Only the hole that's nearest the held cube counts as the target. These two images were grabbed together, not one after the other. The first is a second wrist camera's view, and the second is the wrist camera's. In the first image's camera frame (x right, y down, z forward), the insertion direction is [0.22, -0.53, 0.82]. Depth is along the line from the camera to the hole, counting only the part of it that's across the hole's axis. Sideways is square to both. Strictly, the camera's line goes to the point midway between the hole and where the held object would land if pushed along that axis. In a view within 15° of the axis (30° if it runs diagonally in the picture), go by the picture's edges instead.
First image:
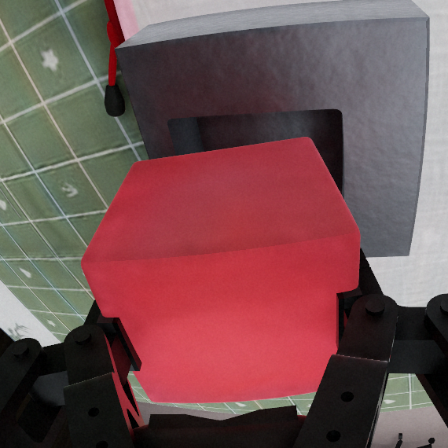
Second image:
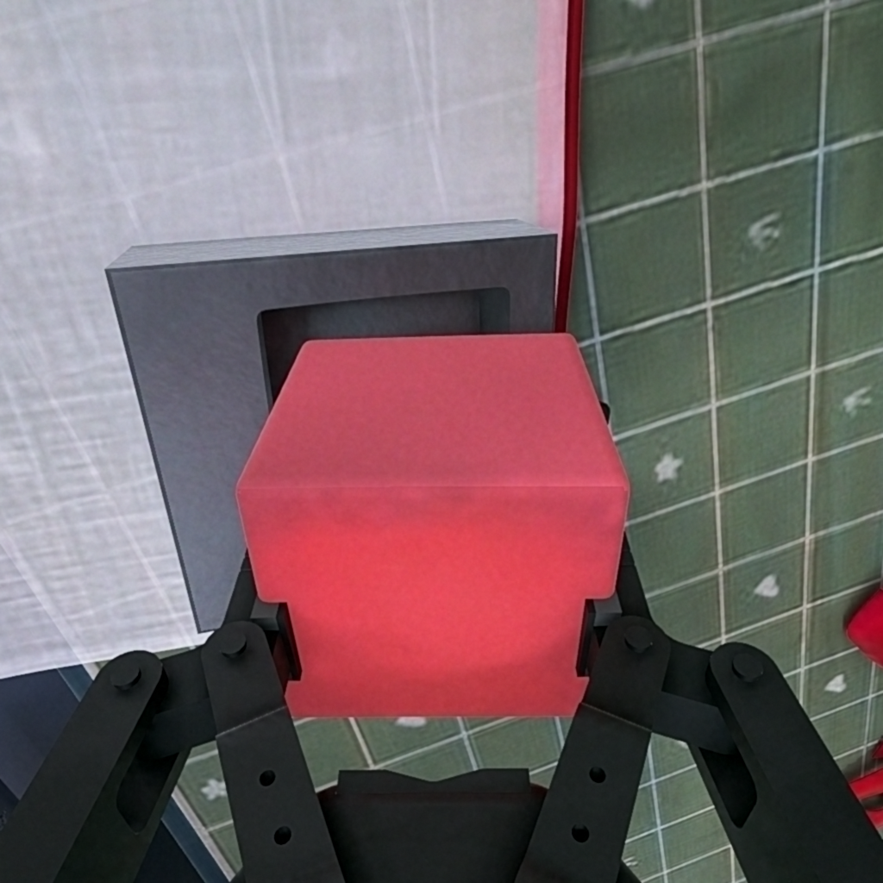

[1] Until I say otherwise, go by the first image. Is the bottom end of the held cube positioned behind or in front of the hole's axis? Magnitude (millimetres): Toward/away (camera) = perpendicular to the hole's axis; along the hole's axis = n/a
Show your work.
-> The first image: leading end at (233, 222), hole at (261, 184)
The second image: leading end at (438, 442), hole at (394, 413)
Let g be the gap along the axis, d the offset away from the first image's camera, and s the offset to the right in the first image
s ≈ -8.0 mm
In the first image it looks 18.5 mm out along the axis: 0.63 g + 0.78 d + 0.03 s = 18.5
In the second image it looks 12.9 mm out along the axis: 0.41 g - 0.72 d - 0.56 s = 12.9
Solving: g = 25.9 mm, d = 3.1 mm
So: 3.1 mm behind
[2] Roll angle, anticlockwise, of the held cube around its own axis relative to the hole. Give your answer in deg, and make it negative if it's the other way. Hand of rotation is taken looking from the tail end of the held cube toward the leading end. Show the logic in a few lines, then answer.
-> Across its leading end, its midline runs from (152, 231) to (315, 210)
Matched to the hole, that would run from (152, 231) to (315, 209)
So it's rolled about 0°
So: 0
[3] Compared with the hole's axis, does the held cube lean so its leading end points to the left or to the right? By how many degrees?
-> 10° left
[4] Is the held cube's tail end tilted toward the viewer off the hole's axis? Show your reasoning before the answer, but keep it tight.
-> If it were straight, the held cube would be seen about 45° from end-on
It's seen about 33° from end-on
Its tail end leans 45 - 33 = 12° toward the viewer, so its leading end points away from the viewer
So: yes
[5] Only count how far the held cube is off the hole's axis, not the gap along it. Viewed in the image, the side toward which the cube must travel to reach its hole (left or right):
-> Right
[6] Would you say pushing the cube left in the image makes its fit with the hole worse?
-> Yes
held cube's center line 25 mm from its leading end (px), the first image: (233, 258)
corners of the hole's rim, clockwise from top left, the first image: (165, 119), (342, 108), (344, 240), (201, 239)
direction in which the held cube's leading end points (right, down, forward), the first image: [0.02, -0.38, 0.93]
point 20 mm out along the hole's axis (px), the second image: (405, 438)
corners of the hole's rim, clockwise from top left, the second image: (251, 309), (510, 285), (509, 497), (288, 532)
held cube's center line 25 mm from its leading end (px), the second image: (437, 496)
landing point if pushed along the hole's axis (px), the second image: (420, 409)
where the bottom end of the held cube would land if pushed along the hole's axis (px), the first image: (244, 185)
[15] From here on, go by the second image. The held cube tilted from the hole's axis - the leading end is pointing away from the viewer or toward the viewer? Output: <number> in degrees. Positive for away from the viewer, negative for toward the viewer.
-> -3
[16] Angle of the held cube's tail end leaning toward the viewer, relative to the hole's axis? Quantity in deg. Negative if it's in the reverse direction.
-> -3
